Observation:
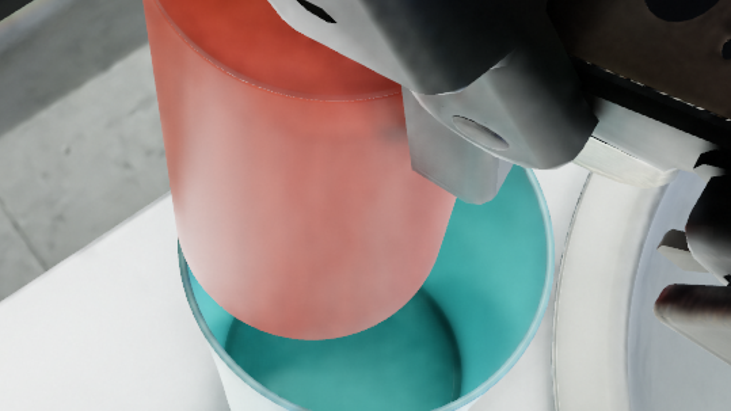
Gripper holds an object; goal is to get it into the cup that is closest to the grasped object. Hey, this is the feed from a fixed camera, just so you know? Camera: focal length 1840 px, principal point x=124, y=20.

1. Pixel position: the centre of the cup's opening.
x=364, y=240
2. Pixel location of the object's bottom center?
x=308, y=212
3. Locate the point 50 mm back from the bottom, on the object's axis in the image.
x=320, y=61
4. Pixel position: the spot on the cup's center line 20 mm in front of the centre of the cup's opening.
x=374, y=188
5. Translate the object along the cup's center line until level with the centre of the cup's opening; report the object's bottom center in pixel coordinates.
x=307, y=225
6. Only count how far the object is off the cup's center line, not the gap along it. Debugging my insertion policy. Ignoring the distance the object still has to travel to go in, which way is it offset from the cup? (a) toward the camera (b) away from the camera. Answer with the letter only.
b
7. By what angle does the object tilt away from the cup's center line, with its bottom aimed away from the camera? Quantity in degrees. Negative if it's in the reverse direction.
1
